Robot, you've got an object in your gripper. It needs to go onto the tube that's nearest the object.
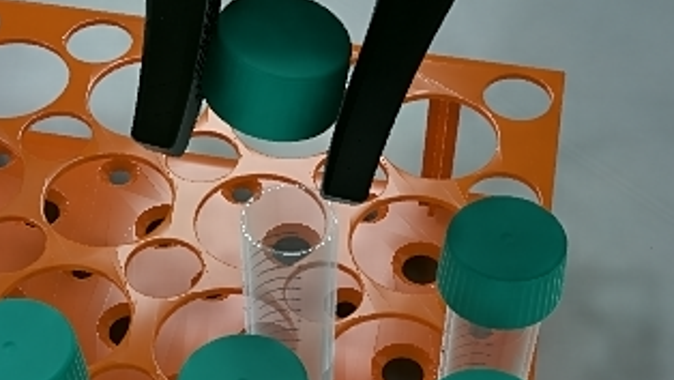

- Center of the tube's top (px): [289, 219]
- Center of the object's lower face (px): [271, 92]
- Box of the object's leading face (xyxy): [201, 44, 341, 143]
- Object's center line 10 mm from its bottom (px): [283, 40]
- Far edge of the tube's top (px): [288, 183]
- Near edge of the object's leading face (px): [272, 142]
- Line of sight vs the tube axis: 43 deg
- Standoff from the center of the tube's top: 26.9 mm
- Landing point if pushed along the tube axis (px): [274, 216]
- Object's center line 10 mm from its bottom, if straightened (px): [270, 38]
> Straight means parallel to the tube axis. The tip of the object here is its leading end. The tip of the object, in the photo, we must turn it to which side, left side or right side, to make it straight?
right
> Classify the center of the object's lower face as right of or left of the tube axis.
Left
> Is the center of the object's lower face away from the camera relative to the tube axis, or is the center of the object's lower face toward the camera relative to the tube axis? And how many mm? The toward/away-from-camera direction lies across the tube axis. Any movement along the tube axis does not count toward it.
0.6 mm away
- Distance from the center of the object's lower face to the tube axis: 2.5 mm
